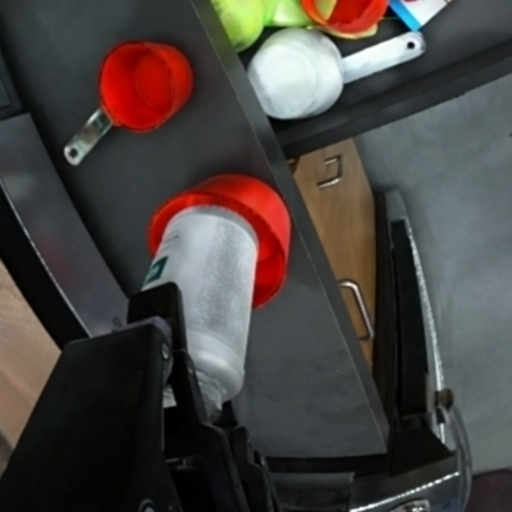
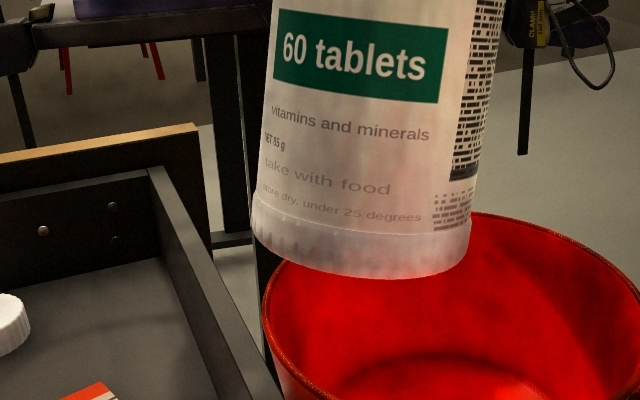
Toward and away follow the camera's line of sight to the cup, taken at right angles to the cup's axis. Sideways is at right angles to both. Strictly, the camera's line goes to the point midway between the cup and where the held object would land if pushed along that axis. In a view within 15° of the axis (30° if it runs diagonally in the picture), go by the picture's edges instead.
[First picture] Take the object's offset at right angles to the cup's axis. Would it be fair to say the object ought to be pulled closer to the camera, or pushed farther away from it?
pushed
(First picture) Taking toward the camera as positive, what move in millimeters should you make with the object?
-22.5 mm
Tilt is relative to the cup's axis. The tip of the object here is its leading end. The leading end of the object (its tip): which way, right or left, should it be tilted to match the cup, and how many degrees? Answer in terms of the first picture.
Right, 14°
